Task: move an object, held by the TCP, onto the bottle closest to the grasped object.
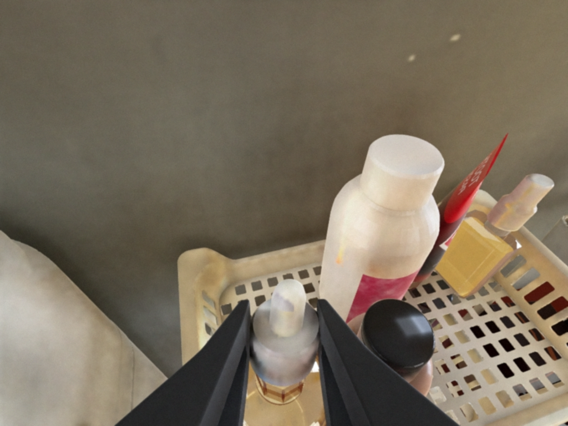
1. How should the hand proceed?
Tilt the object's tail end 11° to the near side, pivoting on its lower end. Shift the object 3.1 mm to the near side. Then guide it straight on.
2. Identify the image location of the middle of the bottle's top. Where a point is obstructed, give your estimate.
(281, 362)
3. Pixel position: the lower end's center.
(282, 351)
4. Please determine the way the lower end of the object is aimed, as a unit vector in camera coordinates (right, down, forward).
[0.00, 0.82, 0.57]
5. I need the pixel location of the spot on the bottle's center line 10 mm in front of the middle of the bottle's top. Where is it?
(281, 353)
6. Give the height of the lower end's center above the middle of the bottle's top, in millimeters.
3.2 mm
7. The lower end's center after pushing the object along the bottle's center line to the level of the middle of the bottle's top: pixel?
(282, 354)
